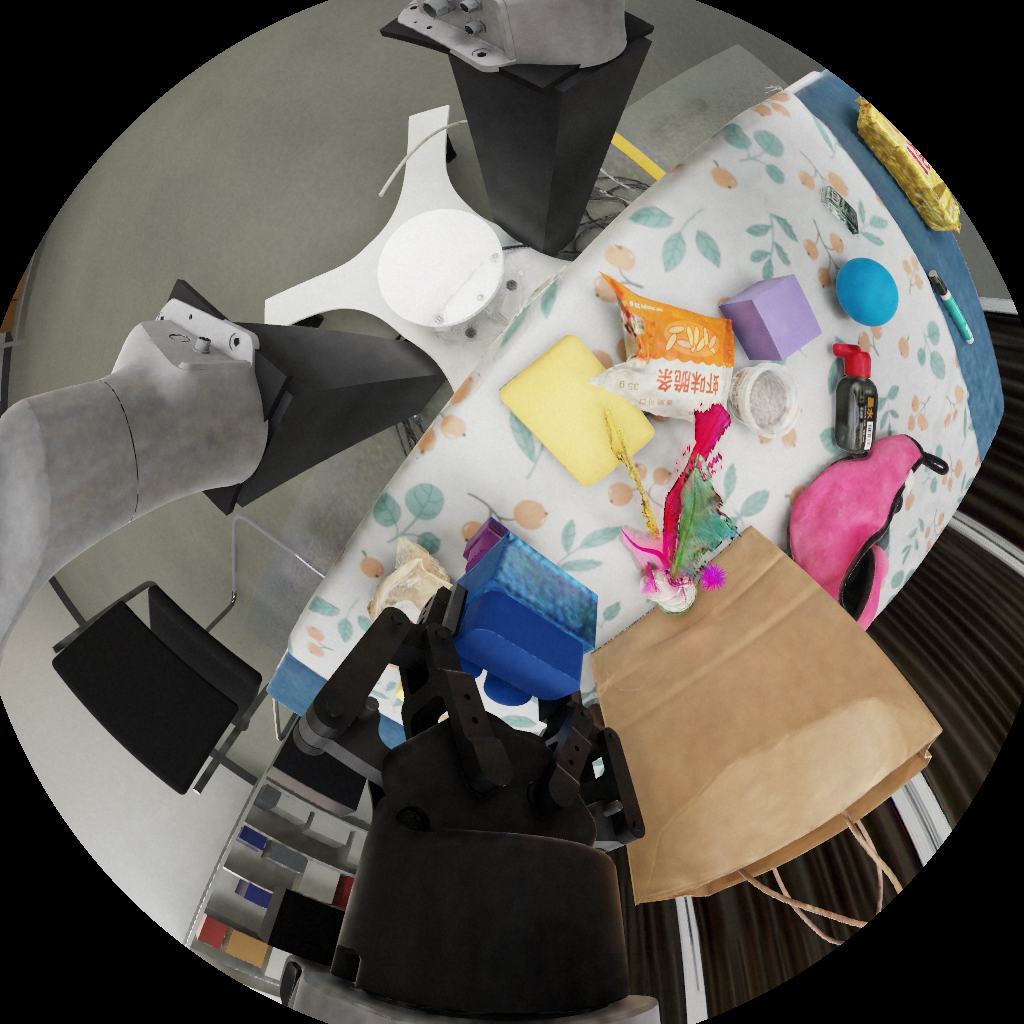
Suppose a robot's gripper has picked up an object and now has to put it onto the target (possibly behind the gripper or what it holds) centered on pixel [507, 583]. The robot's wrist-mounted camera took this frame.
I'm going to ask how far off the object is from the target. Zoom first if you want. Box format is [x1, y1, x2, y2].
[360, 350, 700, 690]
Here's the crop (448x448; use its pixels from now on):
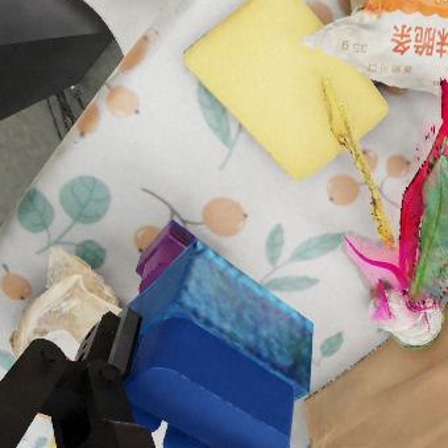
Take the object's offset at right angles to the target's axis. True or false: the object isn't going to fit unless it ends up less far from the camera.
False
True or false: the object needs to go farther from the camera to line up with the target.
True
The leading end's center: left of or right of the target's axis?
right
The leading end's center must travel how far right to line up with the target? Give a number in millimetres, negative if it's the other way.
-8.4
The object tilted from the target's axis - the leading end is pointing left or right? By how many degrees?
right, 8 degrees
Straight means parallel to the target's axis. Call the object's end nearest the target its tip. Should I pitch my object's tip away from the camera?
Yes.
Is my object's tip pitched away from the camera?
No.
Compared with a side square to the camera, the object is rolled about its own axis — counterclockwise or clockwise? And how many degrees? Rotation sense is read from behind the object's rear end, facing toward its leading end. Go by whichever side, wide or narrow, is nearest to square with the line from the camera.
clockwise, 28 degrees
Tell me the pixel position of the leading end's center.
(211, 320)
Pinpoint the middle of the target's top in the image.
(194, 307)
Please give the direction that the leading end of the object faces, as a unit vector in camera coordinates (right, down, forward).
[0.20, -0.55, 0.81]
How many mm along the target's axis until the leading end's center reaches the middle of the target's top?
34.1 mm
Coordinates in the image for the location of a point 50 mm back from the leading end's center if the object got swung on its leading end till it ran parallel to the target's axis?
(208, 401)
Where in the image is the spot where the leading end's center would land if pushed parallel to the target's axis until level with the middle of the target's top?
(213, 281)
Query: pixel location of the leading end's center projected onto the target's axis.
(190, 349)
